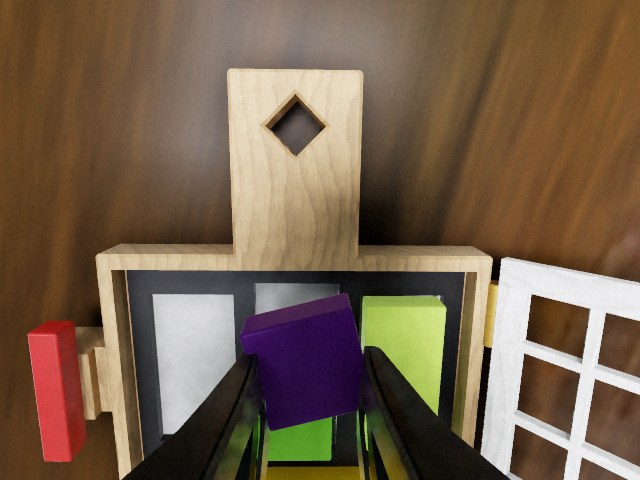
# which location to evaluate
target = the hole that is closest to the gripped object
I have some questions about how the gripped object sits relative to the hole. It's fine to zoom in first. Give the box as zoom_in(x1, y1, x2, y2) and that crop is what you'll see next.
zoom_in(130, 190, 400, 460)
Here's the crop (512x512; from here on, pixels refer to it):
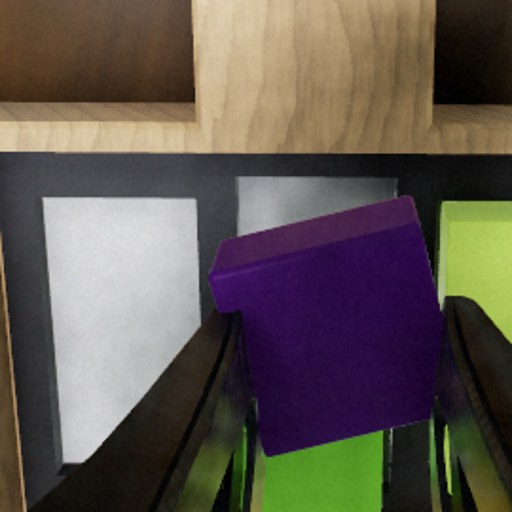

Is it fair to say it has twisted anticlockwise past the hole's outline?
Yes

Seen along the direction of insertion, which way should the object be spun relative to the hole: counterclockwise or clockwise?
It should be spun clockwise.

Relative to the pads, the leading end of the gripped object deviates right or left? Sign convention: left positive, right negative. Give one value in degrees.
0

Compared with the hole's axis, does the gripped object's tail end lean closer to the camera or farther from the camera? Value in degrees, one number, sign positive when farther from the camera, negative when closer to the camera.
1

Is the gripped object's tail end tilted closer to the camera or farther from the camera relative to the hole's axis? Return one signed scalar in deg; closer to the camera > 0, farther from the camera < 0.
-1

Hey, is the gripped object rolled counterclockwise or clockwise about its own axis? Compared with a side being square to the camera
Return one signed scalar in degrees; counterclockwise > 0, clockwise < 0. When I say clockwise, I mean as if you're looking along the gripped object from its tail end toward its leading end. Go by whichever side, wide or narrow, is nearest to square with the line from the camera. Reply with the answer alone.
14

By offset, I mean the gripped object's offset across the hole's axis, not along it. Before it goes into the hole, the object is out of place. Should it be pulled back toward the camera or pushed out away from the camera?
Pushed out

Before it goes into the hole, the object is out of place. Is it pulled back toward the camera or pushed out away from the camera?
Pulled back

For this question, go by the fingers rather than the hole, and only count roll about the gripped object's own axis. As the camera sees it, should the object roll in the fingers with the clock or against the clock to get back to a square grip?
with the clock

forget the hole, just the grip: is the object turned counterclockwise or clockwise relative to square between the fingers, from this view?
counterclockwise

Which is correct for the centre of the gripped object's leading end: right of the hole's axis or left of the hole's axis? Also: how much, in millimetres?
4 mm right

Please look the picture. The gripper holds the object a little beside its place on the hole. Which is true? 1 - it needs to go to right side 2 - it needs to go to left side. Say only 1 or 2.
2
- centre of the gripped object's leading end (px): (339, 303)
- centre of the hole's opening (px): (316, 252)
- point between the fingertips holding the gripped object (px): (340, 341)
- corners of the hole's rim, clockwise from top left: (234, 176), (397, 176), (394, 325), (238, 325)
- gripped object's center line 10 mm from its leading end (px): (339, 341)
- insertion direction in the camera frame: [-0.02, -0.21, 0.98]
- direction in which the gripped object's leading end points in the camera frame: [-0.03, -0.22, 0.98]
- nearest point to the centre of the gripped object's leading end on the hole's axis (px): (306, 351)
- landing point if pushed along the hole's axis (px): (341, 215)
